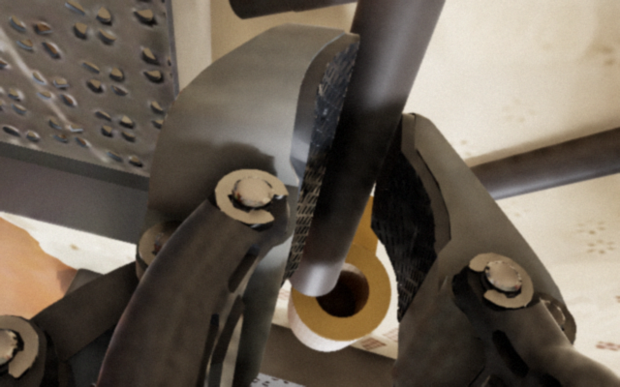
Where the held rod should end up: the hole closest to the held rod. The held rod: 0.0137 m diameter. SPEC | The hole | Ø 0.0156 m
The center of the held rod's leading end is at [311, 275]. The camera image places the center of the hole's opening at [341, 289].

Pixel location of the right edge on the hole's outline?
[369, 290]
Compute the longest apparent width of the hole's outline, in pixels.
56 px
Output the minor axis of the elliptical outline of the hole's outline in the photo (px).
54 px
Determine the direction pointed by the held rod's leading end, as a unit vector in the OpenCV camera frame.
[-0.17, 0.65, 0.74]
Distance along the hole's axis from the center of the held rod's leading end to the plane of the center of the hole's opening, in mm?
Can't tell exactly when looking along the axis: roughly 3 to 21 mm. A side view would help.
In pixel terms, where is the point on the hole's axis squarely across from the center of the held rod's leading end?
[345, 285]
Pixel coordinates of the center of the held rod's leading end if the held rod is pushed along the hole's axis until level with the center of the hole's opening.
[310, 280]
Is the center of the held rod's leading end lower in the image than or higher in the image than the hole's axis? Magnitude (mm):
Higher, 3 mm
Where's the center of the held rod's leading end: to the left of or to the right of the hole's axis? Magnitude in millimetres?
Left, 9 mm
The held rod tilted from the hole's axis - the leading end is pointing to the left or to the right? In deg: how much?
Left, 7°
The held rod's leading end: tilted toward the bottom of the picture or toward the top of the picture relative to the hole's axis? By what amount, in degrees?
Down, 22°
